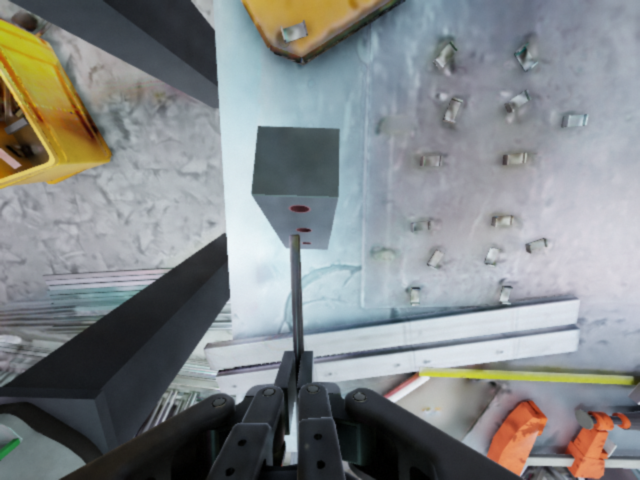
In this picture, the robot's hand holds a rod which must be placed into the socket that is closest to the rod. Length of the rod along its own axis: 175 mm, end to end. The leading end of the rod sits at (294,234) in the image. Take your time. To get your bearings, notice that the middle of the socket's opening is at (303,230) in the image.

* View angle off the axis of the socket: 75°
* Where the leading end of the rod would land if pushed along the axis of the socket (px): (294,229)
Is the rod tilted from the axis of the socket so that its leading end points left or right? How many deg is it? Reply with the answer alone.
5° left
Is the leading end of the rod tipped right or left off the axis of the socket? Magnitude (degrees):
5° left
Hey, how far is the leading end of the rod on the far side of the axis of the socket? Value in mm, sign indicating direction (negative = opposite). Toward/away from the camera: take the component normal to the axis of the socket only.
-0.5
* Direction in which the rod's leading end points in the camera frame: [-0.03, -1.00, -0.03]
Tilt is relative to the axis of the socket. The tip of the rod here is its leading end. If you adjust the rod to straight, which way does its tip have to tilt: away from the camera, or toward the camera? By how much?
Away from the camera, 14 degrees
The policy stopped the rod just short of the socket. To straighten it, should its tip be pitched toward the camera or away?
Its tip should be pitched away from the camera.
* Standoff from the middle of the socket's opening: 2.9 mm
